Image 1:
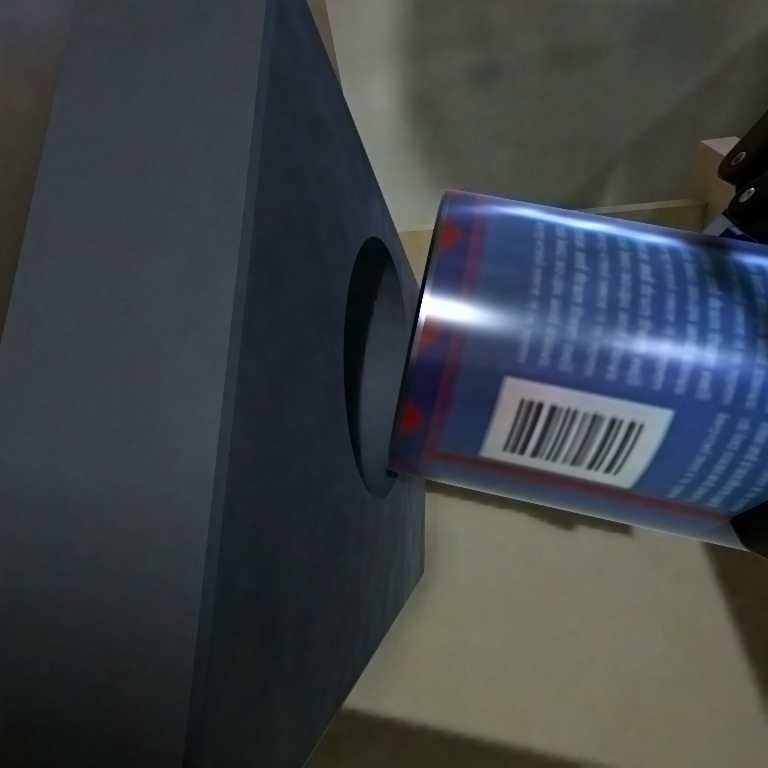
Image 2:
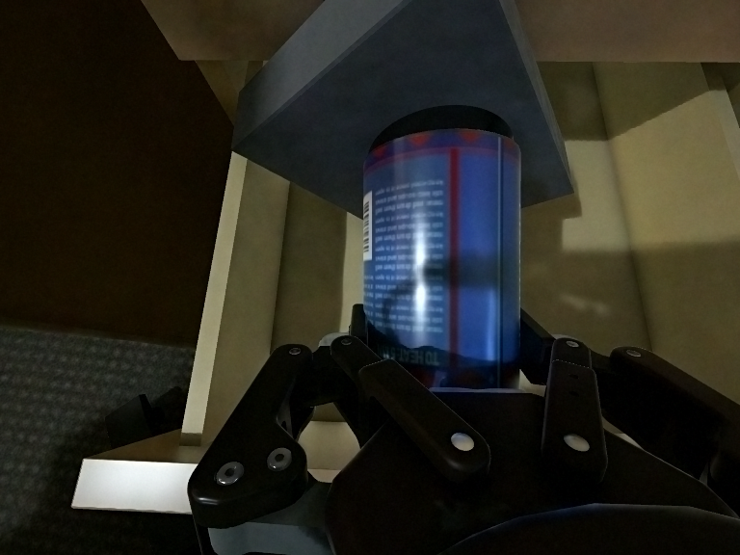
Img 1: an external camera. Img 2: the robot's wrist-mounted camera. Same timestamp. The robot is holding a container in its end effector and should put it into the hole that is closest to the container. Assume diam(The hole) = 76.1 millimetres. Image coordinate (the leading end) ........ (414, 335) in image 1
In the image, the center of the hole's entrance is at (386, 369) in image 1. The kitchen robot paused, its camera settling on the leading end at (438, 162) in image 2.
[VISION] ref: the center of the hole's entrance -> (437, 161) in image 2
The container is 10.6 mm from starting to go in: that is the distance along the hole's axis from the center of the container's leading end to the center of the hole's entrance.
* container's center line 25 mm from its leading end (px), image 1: (505, 353)
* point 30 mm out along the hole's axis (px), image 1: (488, 366)
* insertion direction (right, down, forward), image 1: [-0.97, 0.01, 0.24]
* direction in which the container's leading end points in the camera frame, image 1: [-0.98, -0.21, 0.07]
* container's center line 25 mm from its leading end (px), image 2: (437, 213)
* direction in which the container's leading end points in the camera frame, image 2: [0.00, -1.00, 0.00]
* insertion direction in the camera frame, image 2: [0.00, -0.96, 0.28]
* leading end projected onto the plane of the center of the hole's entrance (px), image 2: (436, 144)
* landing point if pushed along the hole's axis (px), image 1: (376, 336)
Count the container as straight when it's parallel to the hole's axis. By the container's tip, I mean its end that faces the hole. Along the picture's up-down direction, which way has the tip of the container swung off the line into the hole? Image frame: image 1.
Upward
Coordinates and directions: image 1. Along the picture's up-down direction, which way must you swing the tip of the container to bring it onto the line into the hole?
Downward
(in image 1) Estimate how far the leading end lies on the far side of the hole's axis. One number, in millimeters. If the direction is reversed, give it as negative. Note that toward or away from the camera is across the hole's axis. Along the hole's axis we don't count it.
-10
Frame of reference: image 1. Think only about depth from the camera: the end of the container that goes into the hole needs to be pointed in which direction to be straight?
Away from the camera
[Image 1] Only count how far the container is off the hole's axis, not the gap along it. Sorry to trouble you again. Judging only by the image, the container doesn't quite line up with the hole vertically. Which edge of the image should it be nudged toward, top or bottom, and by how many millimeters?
Bottom, 9 mm
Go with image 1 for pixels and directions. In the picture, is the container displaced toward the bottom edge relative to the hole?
No
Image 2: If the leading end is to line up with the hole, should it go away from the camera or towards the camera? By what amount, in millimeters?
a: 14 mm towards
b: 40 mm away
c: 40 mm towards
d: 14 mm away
d
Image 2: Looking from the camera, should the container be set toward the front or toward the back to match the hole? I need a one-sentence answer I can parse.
It should be set toward the back.
